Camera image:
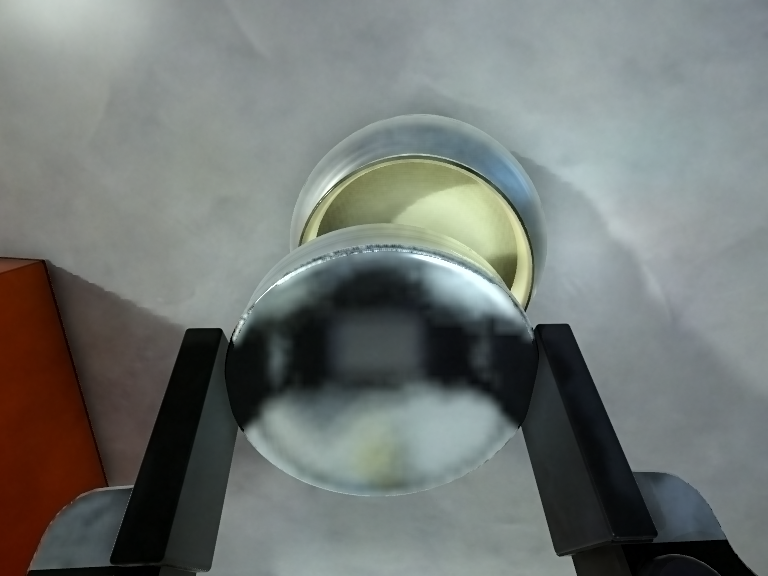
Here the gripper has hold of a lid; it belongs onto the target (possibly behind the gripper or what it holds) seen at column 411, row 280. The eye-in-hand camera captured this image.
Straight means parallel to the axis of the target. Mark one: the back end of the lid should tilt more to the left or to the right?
left
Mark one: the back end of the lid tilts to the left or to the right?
right
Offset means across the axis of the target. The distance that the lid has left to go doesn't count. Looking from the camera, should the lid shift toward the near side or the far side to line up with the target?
Near side
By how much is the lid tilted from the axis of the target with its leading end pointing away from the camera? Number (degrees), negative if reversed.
-4
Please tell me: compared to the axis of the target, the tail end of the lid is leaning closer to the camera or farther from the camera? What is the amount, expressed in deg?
4° farther
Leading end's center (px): (382, 356)
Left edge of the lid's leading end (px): (240, 344)
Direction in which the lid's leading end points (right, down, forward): [-0.04, -0.43, 0.90]
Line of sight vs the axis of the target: 19°
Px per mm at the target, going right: 4.0
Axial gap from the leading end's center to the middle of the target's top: 13 mm
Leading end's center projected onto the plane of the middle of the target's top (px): (387, 331)
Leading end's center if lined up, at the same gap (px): (409, 299)
